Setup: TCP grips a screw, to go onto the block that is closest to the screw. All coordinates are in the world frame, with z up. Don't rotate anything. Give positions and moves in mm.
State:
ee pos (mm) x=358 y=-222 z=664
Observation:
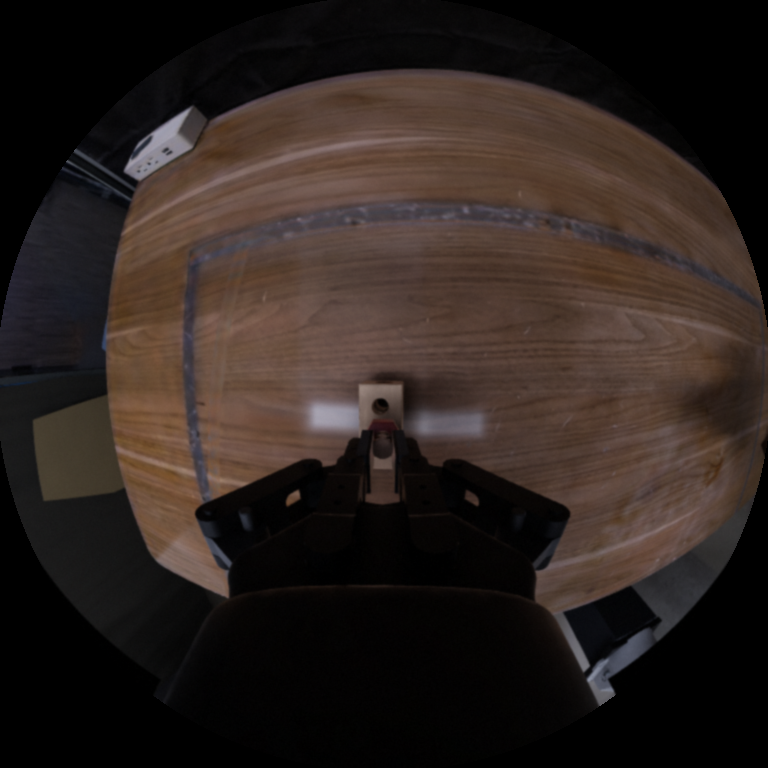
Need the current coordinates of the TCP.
x=358 y=-222 z=664
